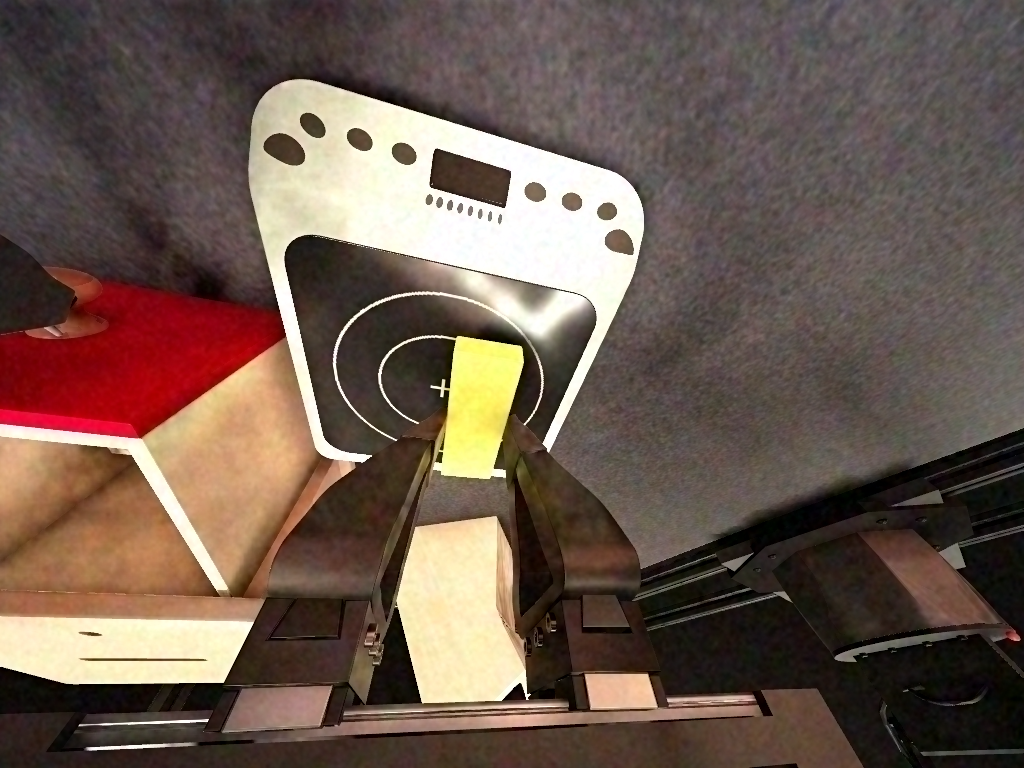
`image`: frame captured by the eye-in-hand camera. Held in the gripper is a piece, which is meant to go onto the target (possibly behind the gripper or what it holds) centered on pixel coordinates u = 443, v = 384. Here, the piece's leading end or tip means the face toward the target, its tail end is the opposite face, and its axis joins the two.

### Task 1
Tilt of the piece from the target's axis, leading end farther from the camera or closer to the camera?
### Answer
Closer

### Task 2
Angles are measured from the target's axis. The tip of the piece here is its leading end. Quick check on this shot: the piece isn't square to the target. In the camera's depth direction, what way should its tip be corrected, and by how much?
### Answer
Away from the camera, 2°

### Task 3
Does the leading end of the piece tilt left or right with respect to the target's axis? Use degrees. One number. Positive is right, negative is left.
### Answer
0

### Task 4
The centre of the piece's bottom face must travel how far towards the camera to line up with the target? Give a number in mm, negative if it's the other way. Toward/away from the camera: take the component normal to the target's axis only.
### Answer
0.4

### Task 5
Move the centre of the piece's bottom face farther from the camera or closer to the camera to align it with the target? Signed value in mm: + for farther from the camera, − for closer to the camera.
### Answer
-0.4

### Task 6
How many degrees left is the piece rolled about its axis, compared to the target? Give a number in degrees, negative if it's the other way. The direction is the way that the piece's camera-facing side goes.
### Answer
1
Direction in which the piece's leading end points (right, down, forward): [-0.04, -0.64, 0.77]
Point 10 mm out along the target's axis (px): (440, 397)
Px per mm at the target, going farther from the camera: 1.5
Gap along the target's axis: 14.9 mm
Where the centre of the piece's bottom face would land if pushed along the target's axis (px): (478, 390)
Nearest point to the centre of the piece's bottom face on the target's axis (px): (438, 404)
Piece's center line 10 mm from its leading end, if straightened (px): (475, 425)
